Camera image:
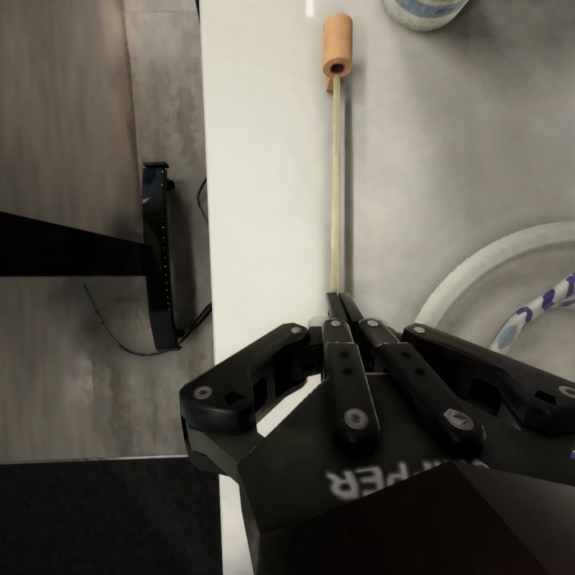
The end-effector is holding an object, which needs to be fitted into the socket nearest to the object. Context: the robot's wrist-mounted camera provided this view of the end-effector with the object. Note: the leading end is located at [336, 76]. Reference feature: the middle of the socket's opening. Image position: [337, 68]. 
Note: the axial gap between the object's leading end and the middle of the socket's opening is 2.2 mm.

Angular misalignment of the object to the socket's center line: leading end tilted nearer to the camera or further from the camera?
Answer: further
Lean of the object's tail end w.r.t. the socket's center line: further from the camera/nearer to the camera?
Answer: nearer
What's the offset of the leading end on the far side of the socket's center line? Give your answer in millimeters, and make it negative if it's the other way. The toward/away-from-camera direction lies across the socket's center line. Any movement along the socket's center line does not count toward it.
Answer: 3.4
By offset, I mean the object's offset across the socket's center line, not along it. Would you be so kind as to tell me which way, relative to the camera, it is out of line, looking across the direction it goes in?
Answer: Away from the camera
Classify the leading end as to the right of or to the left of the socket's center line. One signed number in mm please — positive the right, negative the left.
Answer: -0.2
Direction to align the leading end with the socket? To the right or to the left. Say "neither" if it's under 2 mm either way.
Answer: neither
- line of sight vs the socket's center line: 55°
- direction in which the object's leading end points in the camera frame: [0.00, -1.00, -0.02]
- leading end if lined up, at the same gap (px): [337, 72]
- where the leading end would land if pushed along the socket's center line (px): [336, 72]
